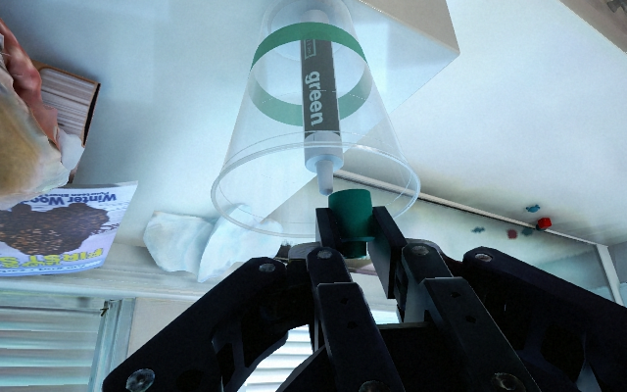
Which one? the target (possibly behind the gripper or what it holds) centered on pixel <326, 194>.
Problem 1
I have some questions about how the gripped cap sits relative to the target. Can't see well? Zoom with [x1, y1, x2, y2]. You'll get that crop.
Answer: [290, 140, 400, 250]
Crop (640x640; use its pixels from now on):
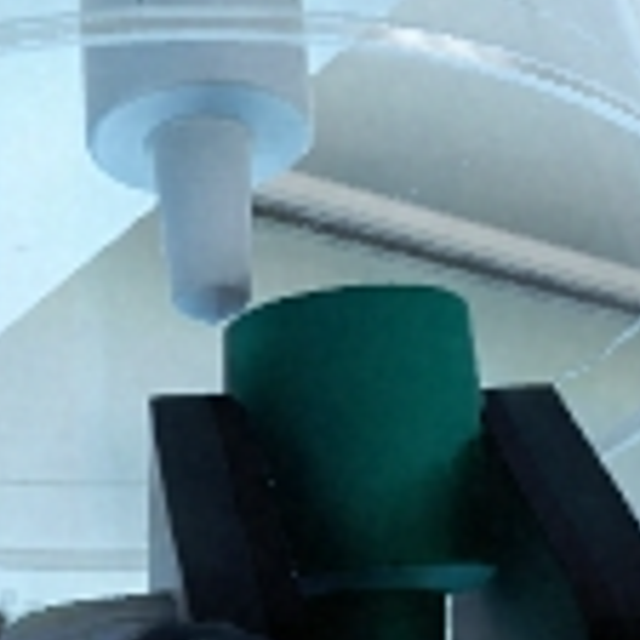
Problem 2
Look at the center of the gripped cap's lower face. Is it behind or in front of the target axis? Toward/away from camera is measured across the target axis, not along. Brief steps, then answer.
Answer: Leading end at [344, 314], target at [212, 318]
Gap along the axis ≈ 1.5 mm
Pushed straight on, it lands at [342, 296]
Its miss has a component of 11.9 px toward the viewer
Scale that way ≈ 6.02 px/mm
Offset = 11.9 / 6.02 = 2.0 mm
=> In front
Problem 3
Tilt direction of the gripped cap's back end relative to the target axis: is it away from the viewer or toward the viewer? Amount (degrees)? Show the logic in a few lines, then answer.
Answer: If it were straight, the gripped cap would be seen about 64° from end-on
It's seen about 74° from end-on
Its back end leans 74 - 64 = 10° away from the viewer, so its leading end points toward the viewer
=> Away, 10 degrees
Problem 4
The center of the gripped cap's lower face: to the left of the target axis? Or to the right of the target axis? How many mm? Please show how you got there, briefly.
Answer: Leading end at [344, 314], target at [212, 318]
Gap along the axis ≈ 1.5 mm
Pushed straight on, it lands at [342, 296]
Its miss has a component of 131.6 px to the right
Scale that way ≈ 13.43 px/mm
Offset = 131.6 / 13.43 = 9.8 mm
=> Right, 9.8 mm
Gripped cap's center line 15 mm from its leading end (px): [360, 513]
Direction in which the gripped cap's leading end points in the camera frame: [-0.05, -0.96, 0.27]
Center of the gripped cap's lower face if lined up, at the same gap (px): [213, 336]
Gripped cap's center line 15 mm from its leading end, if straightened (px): [361, 502]
